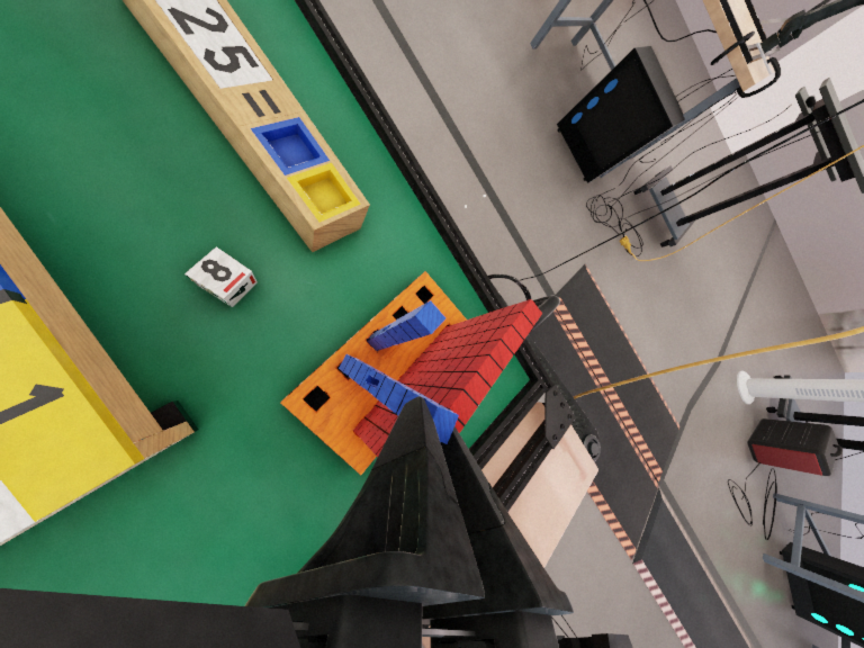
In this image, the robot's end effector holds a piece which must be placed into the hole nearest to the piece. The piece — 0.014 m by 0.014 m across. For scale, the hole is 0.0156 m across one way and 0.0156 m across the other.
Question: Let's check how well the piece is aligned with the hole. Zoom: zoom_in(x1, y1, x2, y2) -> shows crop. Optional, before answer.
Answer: zoom_in(280, 300, 400, 420)
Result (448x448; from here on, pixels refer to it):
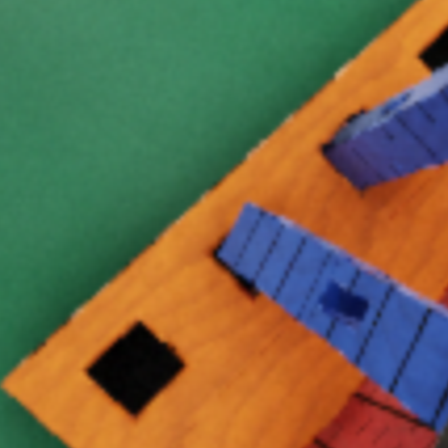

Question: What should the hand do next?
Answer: Tilt the piece's back end 9.0 degrees left and 12.9 degrees up in the image, pivoting on its leading end. Turn it 21.3 degrees clockwise, as seen from its back end. Move the piece 0.7 mm right and 2.9 mm down in the image. Then slide it straight in.
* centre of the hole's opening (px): [257, 252]
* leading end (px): [257, 239]
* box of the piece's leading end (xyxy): [216, 200, 296, 277]
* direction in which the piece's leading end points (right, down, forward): [-0.56, -0.07, 0.83]
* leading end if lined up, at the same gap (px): [260, 252]
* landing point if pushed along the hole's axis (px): [254, 240]
